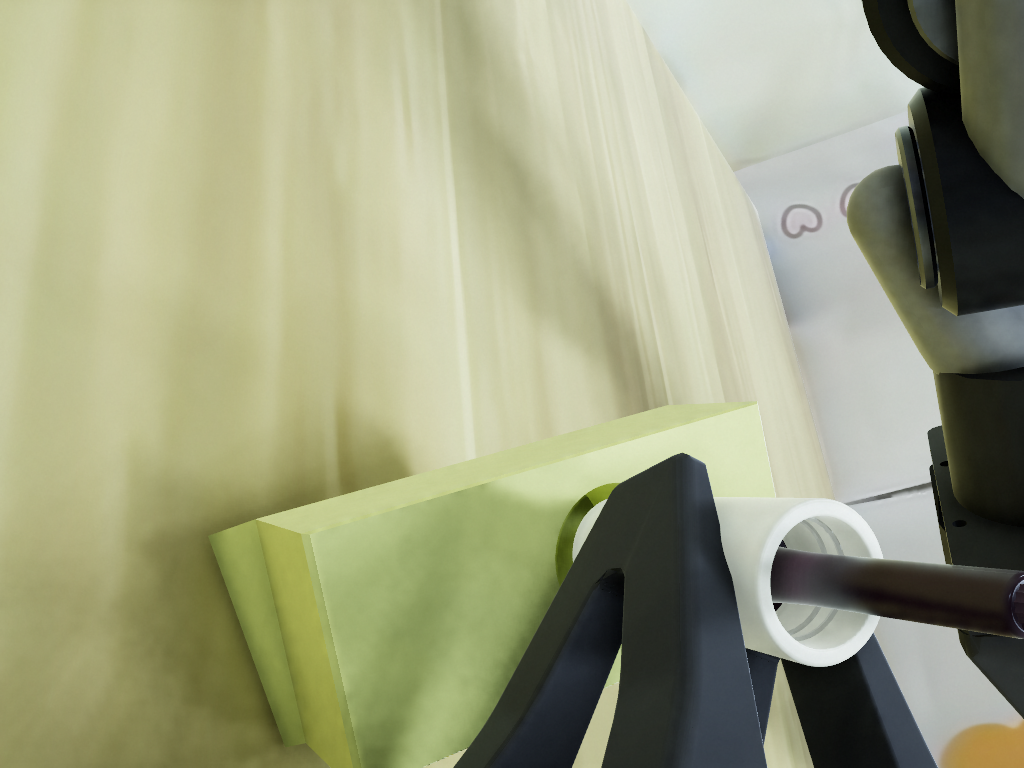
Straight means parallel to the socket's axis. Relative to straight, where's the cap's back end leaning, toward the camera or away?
It's leaning toward the camera.

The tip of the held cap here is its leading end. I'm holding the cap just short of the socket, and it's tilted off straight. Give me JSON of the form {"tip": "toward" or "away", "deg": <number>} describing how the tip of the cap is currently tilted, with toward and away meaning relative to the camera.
{"tip": "away", "deg": 5}
